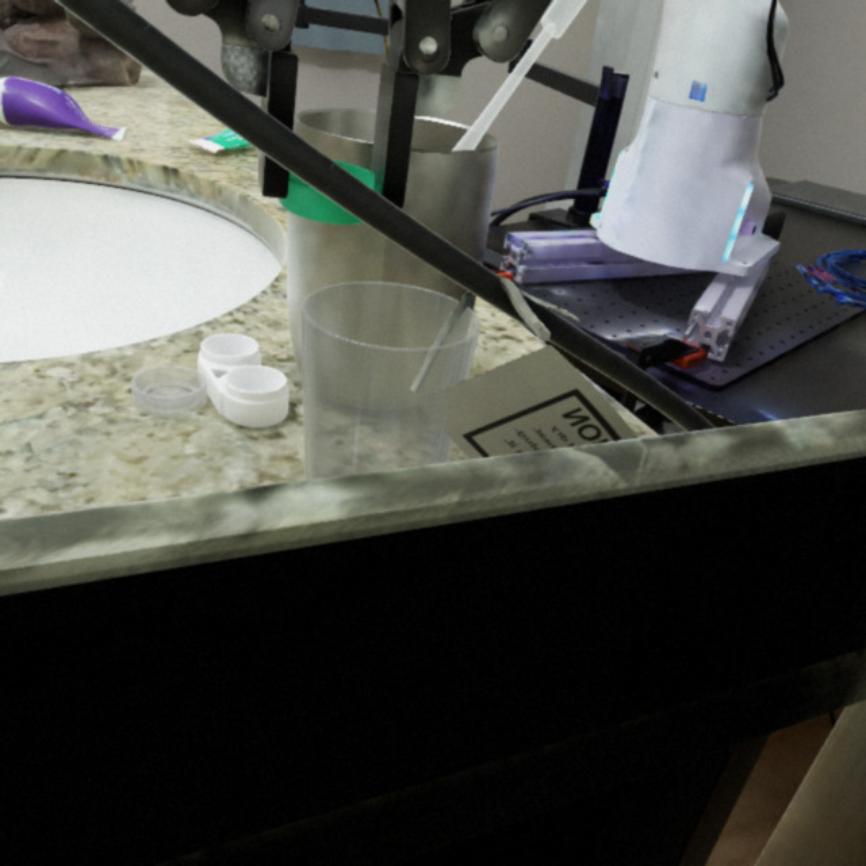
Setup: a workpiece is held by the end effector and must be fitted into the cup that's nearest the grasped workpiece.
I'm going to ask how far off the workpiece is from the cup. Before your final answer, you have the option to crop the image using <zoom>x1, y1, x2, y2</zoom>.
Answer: <zoom>90, 0, 620, 530</zoom>
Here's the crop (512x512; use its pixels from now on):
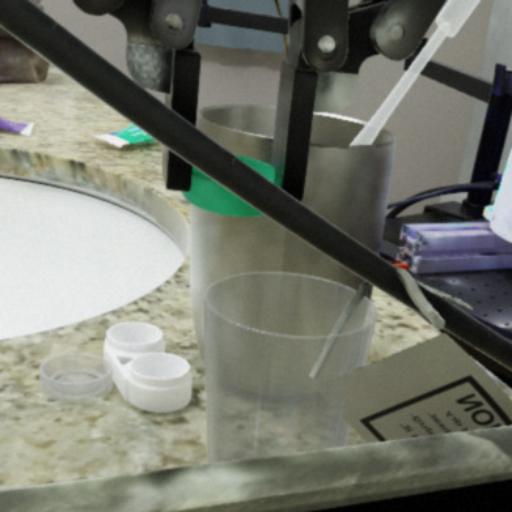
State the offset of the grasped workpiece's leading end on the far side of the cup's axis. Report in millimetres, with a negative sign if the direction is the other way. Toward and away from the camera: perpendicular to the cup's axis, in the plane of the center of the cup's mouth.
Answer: 19.8
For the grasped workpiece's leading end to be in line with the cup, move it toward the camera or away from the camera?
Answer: Toward
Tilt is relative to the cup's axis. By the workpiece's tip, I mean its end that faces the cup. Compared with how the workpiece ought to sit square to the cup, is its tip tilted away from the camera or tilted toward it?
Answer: Away from the camera
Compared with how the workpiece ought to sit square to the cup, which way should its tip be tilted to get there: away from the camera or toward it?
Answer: Toward it
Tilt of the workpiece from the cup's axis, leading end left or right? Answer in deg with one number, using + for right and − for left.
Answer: -2
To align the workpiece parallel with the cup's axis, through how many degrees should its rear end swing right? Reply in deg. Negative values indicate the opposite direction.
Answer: -2
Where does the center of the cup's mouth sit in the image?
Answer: (291, 301)
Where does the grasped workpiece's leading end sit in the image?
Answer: (230, 199)
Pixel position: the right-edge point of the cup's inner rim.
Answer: (372, 309)
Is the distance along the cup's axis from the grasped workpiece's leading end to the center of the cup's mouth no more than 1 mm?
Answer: No
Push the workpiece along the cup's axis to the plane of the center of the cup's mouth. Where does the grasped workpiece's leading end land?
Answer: (226, 273)
